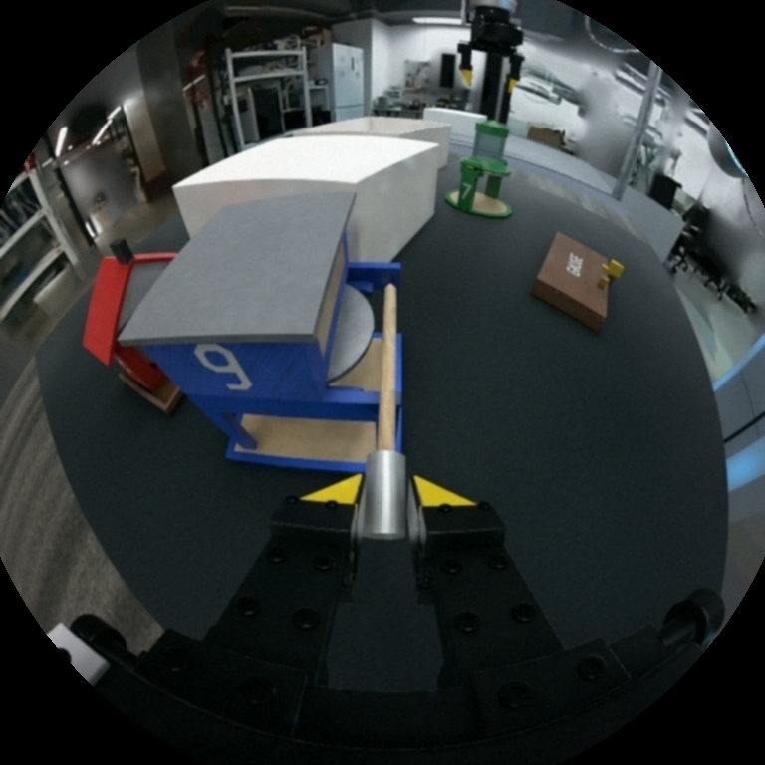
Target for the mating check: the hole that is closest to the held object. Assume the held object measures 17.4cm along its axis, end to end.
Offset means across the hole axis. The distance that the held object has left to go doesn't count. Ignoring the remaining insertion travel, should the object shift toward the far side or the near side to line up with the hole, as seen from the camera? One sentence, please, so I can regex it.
It should shift toward the far side.

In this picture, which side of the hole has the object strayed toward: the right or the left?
It has strayed toward the right.

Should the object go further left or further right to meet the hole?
left

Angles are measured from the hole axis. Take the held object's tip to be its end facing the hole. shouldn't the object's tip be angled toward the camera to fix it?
yes

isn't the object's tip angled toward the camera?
no

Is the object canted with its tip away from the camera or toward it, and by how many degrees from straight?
Tip away from the camera, 6.7°
